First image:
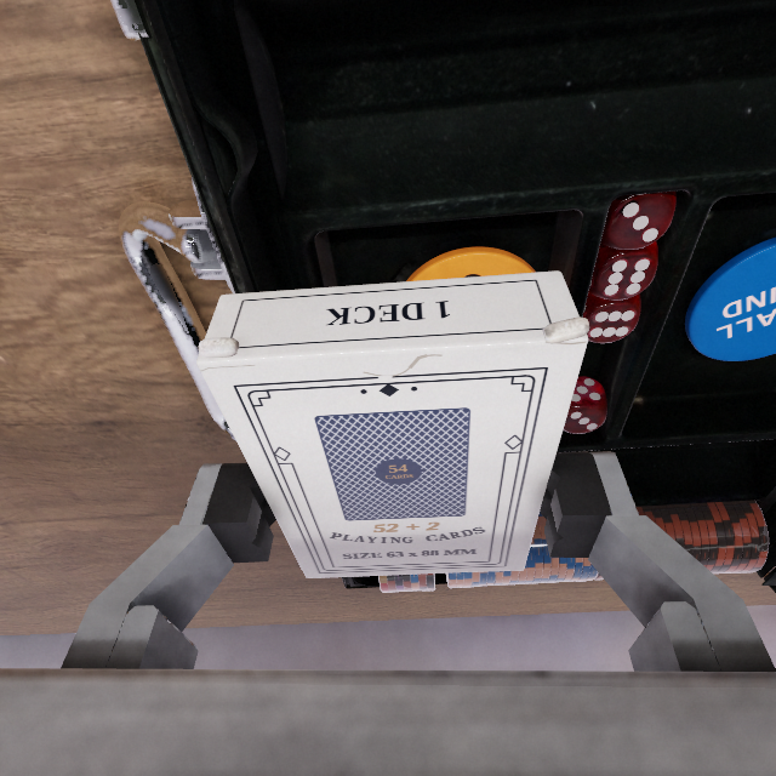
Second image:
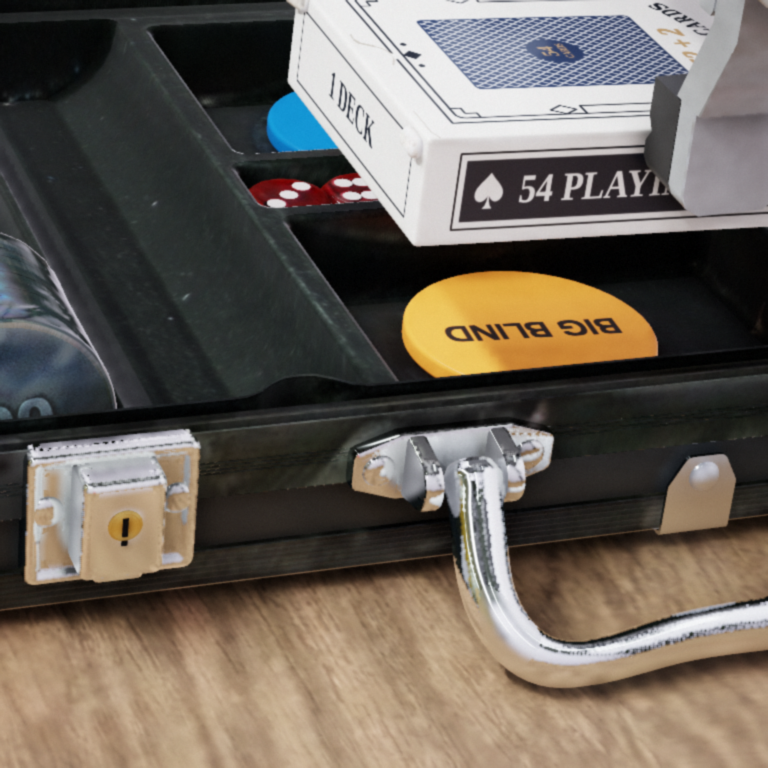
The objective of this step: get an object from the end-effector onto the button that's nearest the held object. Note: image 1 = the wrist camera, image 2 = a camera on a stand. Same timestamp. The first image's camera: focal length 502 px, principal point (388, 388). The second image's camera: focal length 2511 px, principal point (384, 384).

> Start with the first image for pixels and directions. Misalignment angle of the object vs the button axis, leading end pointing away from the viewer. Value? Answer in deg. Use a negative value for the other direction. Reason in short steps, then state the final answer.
Leading end at (402, 429)
10 mm back along its center line: (402, 462)
If it were straight, that would be at (403, 462)
The difference has a component of 0.5 px away from the viewer
At about 2.5 px/mm, that's 0.5 / 2.5 = 0.2 mm
Its tail end leans asin(0.2 / 10) = 1° that way, so its leading end points toward the viewer
So: -1
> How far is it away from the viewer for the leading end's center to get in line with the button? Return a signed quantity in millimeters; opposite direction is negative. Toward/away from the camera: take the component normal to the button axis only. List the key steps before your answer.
The first image: leading end at (402, 429), button at (470, 320)
The second image: leading end at (588, 150), button at (531, 327)
Let g be the gap along the axis, d the offset away from the first image's camera, and s the offset to the right in the first image
s ≈ -22.7 mm
In the first image it looks 22.9 mm out along the axis: 0.64 g + 0.77 d + 0.08 s = 22.9
In the second image it looks 5.5 mm across the axis (right is positive): 0.85 d - 0.52 s = 5.5
Solving: g = 47.5 mm, d = -7.4 mm
So: 7.4
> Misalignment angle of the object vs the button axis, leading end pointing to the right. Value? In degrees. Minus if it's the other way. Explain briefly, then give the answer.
Leading end at (402, 429)
10 mm back along its center line: (402, 462)
If it were straight, that would be at (403, 462)
The difference has a component of 0.7 px to the left
At about 4.2 px/mm, that's 0.7 / 4.2 = 0.2 mm
Its tail end leans asin(0.2 / 10) = 1° that way, so its leading end points to the right
So: 1
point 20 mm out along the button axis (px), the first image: (478, 362)
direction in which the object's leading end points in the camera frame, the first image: [0.00, -0.74, 0.68]
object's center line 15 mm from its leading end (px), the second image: (602, 70)
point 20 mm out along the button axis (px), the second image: (544, 233)
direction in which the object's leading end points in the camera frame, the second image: [-0.12, 0.86, 0.49]
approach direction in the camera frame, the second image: [-0.10, 0.87, 0.48]
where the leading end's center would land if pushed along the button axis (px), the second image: (553, 390)
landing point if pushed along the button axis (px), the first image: (397, 311)
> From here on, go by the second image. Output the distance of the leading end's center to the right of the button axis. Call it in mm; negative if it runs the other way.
5.7
